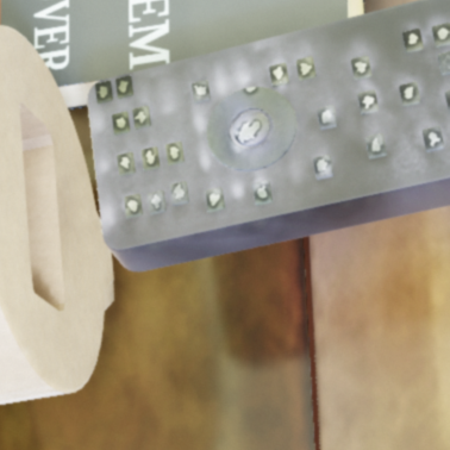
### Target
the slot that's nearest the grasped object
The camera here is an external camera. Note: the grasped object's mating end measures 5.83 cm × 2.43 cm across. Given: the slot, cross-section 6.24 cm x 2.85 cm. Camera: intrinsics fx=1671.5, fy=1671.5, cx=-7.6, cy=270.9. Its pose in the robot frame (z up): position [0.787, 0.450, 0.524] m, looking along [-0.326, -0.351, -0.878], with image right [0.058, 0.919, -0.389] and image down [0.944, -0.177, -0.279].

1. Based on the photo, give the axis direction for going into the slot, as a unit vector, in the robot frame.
[0.00, -1.00, 0.00]
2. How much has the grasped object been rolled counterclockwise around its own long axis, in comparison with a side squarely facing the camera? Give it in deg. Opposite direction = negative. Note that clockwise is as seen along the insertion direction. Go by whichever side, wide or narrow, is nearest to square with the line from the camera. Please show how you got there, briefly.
Across its leading end, its midline runs from (95, 103) to (113, 260)
Square to the camera, that would run from (84, 95) to (123, 265)
So it's rolled about 26° clockwise
So: -26
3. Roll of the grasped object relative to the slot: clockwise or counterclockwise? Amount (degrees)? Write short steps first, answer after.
Across its leading end, its midline runs from (95, 103) to (113, 260)
Matched to the slot, that would run from (94, 102) to (114, 262)
So it's rolled about 3° clockwise
So: Clockwise, 3°
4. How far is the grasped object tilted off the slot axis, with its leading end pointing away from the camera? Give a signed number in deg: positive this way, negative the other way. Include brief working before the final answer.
Leading end at (104, 180)
50 mm back along its center line: (262, 143)
If it were straight, that would be at (262, 147)
The difference has a component of 1.7 px away from the camera
At about 0.63 px/mm, that's 1.7 / 0.63 = 2.7 mm
Its tail end leans asin(2.7 / 50) = 3° that way, so its leading end points toward the camera
So: -3
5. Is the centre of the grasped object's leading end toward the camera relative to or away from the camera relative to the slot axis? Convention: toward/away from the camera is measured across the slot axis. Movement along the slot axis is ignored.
Away
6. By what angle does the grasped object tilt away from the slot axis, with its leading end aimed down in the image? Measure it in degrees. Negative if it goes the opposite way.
1
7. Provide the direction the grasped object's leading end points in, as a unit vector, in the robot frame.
[0.04, -1.00, 0.04]
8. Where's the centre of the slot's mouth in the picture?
(42, 208)
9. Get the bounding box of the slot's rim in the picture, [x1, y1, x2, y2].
[19, 99, 65, 315]
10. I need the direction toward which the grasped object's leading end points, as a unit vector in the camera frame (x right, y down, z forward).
[-0.93, 0.21, 0.30]
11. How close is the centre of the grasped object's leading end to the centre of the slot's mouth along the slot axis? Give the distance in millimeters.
19.5 mm
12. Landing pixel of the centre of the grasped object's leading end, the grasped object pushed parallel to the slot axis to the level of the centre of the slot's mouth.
(45, 192)
